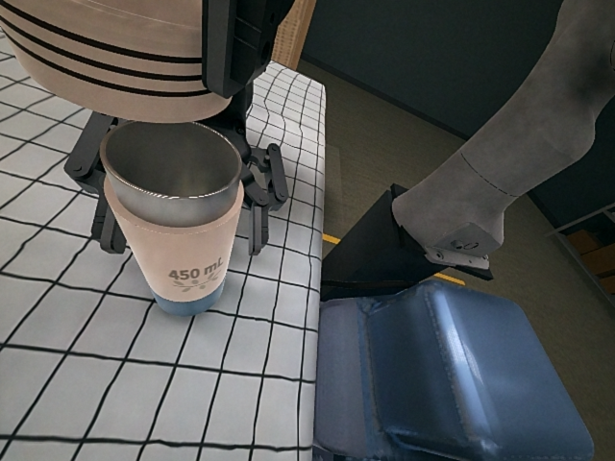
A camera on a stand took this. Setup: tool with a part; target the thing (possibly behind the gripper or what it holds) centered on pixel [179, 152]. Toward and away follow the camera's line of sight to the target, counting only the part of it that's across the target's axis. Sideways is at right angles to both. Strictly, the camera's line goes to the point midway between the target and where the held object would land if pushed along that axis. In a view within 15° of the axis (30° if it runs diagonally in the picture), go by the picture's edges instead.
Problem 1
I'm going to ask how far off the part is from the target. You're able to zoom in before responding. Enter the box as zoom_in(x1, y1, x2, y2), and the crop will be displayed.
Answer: zoom_in(0, 0, 360, 360)
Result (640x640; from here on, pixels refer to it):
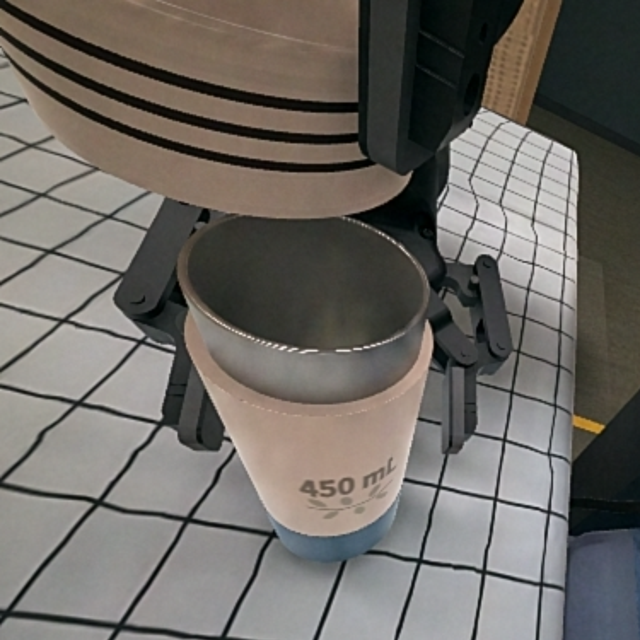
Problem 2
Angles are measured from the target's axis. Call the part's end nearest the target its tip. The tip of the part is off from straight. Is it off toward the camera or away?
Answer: away
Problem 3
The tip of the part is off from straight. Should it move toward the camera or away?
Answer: toward
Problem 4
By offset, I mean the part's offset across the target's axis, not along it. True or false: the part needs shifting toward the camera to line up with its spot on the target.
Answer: True
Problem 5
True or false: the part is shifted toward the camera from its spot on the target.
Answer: False
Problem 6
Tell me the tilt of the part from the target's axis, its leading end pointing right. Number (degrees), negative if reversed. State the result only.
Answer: 1
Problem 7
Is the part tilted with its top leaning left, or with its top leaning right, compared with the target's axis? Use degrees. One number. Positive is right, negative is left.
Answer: -1
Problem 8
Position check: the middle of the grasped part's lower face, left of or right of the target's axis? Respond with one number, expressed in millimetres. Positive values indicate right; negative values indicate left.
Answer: -8.7
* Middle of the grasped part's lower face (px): (255, 121)
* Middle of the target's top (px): (319, 271)
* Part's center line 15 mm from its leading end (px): (237, 30)
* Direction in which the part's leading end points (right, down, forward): [-0.36, 0.52, 0.78]
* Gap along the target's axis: 25.9 mm
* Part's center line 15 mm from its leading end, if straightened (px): (240, 30)
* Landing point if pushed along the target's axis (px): (274, 231)
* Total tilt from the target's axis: 3 degrees
